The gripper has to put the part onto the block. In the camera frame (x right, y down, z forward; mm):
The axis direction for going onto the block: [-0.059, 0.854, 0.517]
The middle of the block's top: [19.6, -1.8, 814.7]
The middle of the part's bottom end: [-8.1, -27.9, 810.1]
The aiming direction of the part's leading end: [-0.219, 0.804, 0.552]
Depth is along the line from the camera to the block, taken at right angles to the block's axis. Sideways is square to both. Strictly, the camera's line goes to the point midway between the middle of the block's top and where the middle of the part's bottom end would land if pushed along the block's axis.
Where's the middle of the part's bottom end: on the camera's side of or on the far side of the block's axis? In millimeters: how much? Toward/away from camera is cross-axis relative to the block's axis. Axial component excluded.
far side, 8.4 mm
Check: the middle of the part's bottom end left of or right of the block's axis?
left
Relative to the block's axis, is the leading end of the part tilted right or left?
left
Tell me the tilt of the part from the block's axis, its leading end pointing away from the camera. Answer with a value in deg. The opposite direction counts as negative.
2.8
